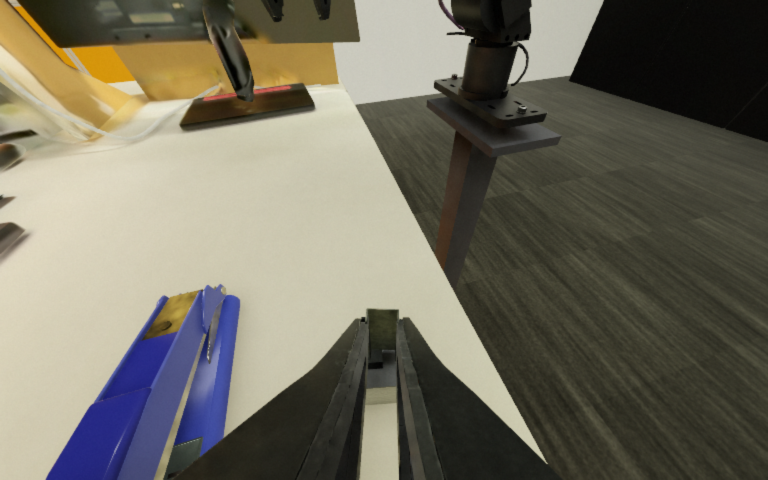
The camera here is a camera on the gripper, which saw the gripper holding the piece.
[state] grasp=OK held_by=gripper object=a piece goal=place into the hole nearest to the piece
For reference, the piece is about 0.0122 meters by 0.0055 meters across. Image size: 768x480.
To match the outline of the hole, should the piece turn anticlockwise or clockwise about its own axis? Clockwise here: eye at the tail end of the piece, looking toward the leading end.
anticlockwise
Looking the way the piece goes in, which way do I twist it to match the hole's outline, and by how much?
Counterclockwise, 5°
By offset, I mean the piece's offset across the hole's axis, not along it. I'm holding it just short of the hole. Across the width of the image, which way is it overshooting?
To the right.
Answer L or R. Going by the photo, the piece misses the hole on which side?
R
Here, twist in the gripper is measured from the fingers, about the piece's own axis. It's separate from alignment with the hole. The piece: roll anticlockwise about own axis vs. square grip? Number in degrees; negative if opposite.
-1
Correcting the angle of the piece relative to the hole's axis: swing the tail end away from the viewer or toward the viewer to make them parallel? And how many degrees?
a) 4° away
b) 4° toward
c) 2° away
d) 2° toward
b
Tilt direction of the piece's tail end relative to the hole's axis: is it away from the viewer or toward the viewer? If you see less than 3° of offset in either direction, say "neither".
away
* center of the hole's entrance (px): (365, 359)
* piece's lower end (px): (383, 354)
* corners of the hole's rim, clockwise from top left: (349, 350), (381, 347), (382, 368), (348, 370)
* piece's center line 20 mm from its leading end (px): (382, 333)
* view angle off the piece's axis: 23°
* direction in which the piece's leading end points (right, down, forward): [0.00, 0.74, 0.67]
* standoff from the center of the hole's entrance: 3 mm
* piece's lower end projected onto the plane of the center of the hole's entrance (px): (383, 357)
